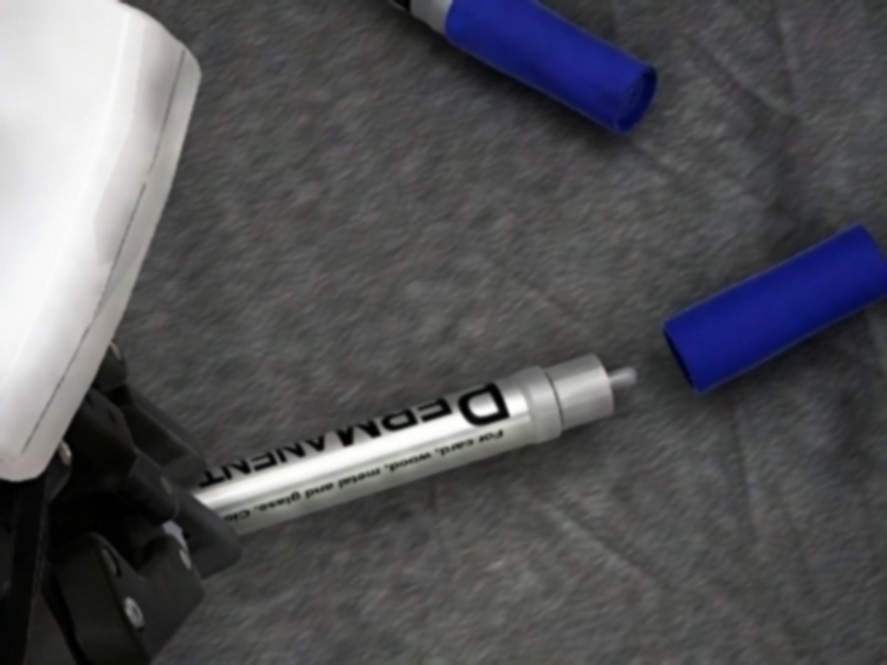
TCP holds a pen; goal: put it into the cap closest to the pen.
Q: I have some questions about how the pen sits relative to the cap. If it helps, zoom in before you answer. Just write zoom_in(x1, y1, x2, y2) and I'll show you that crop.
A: zoom_in(440, 170, 780, 510)
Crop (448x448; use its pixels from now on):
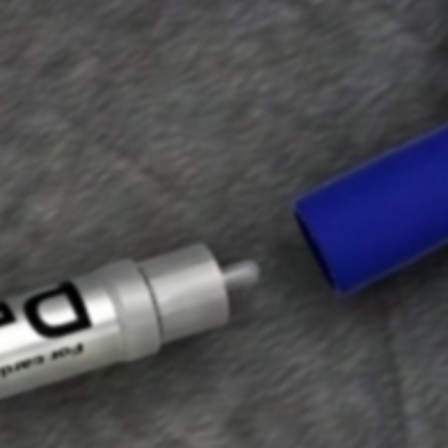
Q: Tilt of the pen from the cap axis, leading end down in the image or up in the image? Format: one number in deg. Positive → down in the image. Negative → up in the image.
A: 9
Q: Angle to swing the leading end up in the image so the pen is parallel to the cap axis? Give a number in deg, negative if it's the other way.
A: 9
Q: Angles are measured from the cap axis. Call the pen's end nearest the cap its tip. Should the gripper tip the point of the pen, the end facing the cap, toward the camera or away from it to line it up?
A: Toward the camera
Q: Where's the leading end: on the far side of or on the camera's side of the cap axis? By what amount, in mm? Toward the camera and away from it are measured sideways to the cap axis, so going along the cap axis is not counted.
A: Hard to tell from this view: somewhere between 9.0 mm to the camera's side and 8.0 mm to the far side. I'd look again from closer, or from another side.
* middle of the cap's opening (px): (315, 249)
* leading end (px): (259, 269)
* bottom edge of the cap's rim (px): (336, 291)
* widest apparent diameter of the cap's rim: 92 px
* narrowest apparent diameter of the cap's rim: 8 px
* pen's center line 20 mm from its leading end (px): (138, 307)
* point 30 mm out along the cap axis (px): (141, 339)
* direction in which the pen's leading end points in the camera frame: [0.93, -0.29, 0.22]
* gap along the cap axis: 9.2 mm
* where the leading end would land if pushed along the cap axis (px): (312, 241)
